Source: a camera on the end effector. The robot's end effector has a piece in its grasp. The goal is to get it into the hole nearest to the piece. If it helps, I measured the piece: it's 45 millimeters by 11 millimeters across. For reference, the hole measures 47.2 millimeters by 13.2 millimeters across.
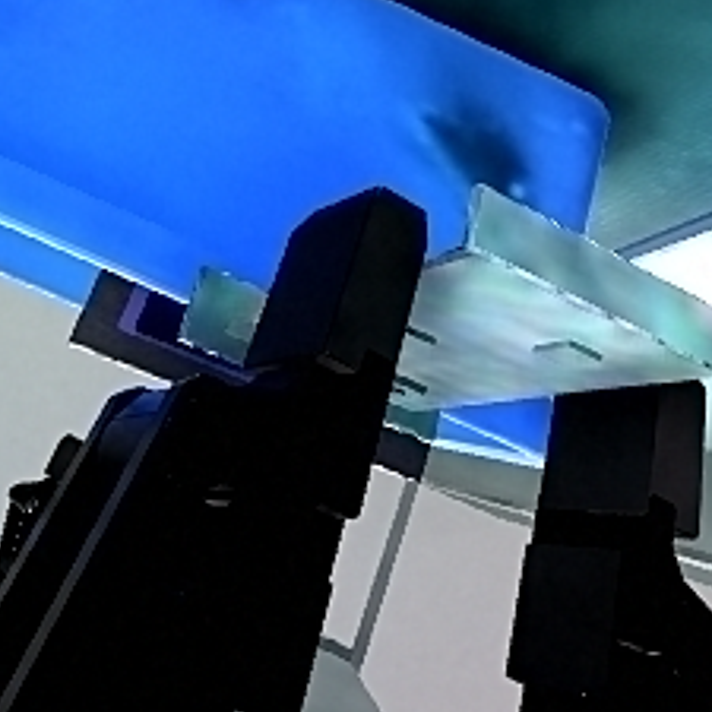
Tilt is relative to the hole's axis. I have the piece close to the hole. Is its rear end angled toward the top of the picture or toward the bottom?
Top
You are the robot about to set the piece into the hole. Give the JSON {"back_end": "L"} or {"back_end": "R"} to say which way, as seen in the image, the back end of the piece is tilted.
{"back_end": "R"}
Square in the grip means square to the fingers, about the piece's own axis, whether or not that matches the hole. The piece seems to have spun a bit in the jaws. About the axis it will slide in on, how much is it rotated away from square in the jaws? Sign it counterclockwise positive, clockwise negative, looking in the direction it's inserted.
3°
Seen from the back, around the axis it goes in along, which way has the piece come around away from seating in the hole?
Counterclockwise
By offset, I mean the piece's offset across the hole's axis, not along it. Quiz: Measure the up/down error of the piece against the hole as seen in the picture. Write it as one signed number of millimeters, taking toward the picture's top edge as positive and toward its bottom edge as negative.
-3 mm
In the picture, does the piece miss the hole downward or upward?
It misses downward in the picture.
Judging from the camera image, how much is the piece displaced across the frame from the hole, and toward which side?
1 mm toward the right
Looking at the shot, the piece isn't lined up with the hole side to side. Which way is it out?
Right
